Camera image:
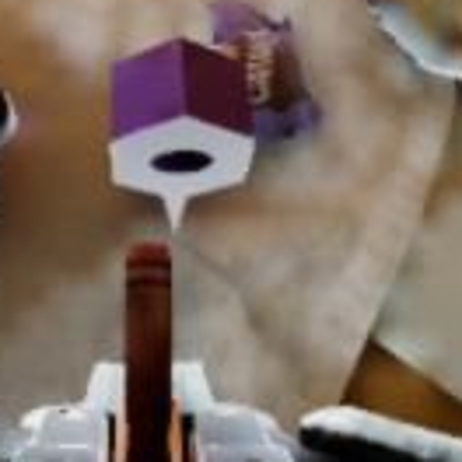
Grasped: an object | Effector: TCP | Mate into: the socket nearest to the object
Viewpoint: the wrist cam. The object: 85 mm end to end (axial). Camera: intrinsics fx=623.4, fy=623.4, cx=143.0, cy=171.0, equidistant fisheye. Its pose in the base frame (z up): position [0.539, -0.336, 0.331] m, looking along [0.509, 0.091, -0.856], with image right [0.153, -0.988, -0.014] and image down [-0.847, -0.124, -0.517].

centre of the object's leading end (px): (147, 246)
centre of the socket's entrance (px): (181, 162)
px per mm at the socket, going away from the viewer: 1.9
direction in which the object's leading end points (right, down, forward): [0.00, -0.89, 0.46]
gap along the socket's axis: 22 mm
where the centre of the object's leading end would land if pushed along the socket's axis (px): (146, 178)
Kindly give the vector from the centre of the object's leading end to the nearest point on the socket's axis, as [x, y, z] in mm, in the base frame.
[1.7, -9.7, 8.1]
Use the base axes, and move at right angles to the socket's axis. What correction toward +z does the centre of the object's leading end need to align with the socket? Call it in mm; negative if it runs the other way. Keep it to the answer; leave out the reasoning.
8
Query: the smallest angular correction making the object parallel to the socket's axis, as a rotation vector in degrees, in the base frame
[-1, 4, 1]
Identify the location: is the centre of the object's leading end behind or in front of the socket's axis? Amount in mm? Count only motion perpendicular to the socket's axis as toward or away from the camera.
behind, 8 mm
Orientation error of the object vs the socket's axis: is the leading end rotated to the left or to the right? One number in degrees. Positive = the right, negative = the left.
1
